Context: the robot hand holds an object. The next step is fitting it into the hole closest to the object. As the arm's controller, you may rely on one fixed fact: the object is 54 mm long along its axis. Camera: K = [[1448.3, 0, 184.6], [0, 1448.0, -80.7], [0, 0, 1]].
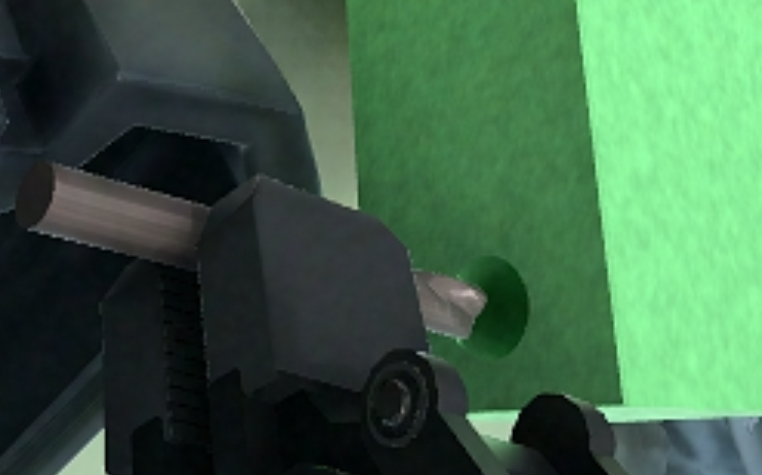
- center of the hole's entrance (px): (487, 307)
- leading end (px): (477, 312)
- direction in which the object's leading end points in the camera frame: [0.77, 0.33, 0.55]
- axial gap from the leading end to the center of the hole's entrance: 5.1 mm
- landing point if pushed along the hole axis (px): (509, 315)
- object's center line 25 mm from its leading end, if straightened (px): (299, 298)
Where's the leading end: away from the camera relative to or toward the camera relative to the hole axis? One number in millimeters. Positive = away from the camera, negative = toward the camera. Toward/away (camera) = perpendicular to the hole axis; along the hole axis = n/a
-2.8
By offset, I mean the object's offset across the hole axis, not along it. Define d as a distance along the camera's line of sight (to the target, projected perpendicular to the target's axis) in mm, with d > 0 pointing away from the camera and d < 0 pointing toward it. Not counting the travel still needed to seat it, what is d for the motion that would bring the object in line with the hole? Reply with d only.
2.8
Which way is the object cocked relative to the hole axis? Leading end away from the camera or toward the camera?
toward
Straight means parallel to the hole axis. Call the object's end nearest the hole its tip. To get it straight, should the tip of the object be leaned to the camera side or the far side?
Lean it 2° to the far side.
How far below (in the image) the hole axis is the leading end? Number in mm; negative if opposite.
0.6
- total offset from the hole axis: 2.8 mm
